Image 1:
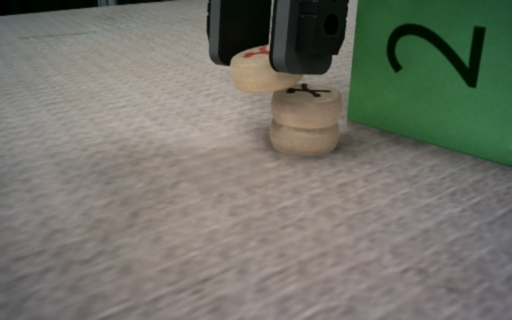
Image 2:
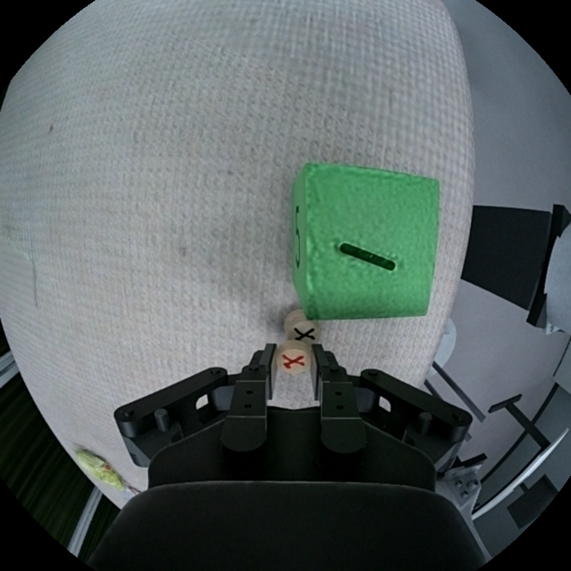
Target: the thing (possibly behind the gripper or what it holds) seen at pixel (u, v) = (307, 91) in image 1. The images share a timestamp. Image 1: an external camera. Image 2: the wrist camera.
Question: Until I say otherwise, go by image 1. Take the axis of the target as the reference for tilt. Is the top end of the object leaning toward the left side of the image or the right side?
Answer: Left side
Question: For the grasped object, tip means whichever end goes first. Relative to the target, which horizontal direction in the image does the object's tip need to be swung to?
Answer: Left
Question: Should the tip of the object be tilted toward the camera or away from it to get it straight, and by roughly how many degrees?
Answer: Toward the camera, 2°
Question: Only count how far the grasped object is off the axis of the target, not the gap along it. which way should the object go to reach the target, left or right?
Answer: right
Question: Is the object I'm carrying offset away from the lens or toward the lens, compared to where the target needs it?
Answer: It's offset toward the lens.
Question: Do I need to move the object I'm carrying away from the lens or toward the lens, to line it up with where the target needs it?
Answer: I need to move it away from the lens.
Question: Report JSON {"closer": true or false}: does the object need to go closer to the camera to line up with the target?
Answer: {"closer": false}
